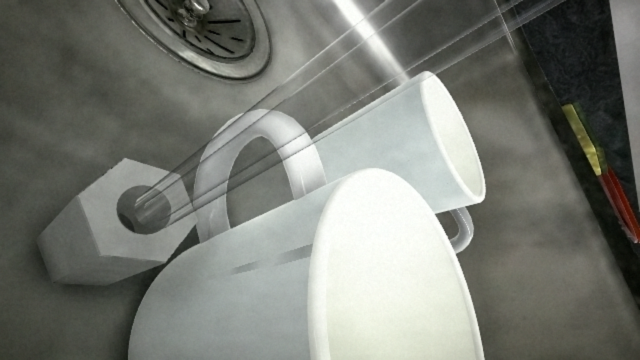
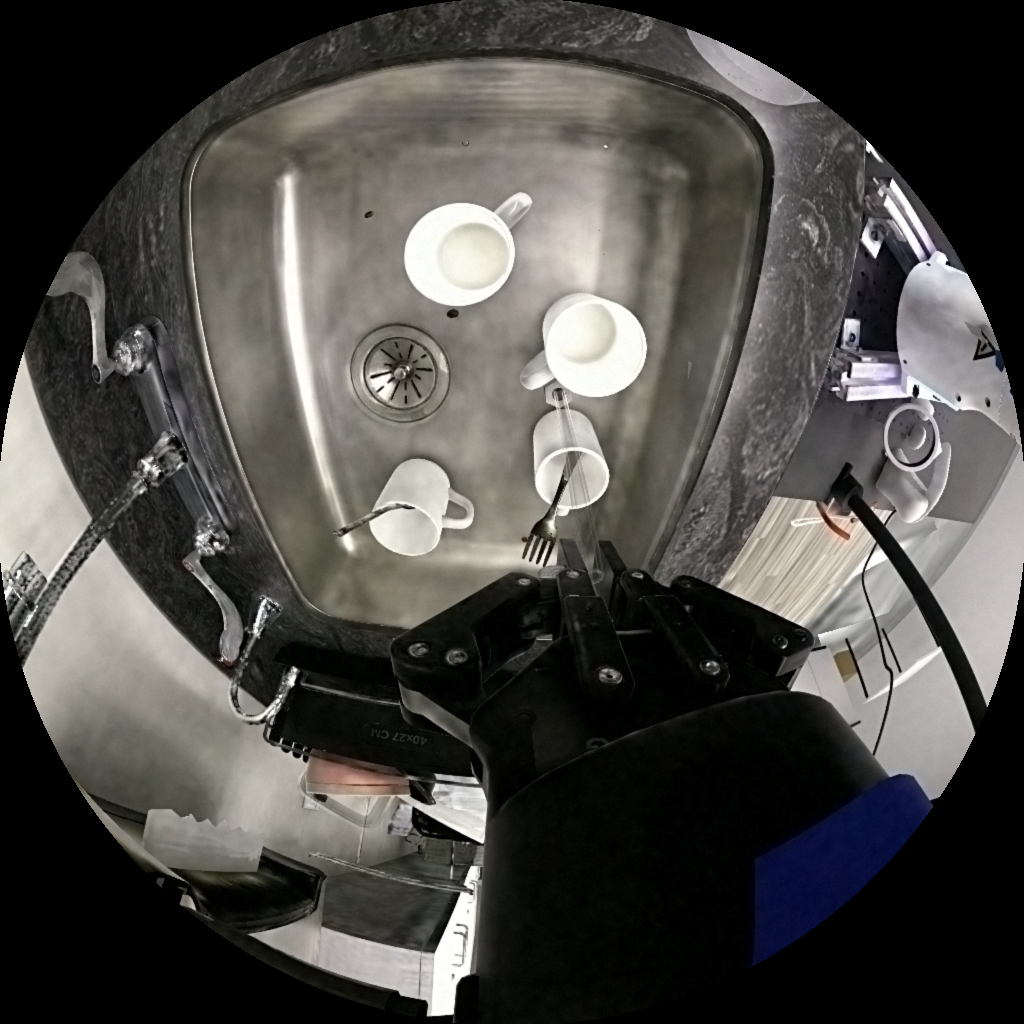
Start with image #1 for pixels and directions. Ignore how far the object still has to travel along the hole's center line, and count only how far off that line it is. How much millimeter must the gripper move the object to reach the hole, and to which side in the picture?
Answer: 2 mm to the left
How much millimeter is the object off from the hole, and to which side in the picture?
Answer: 2 mm to the right
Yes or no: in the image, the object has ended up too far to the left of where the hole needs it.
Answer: No
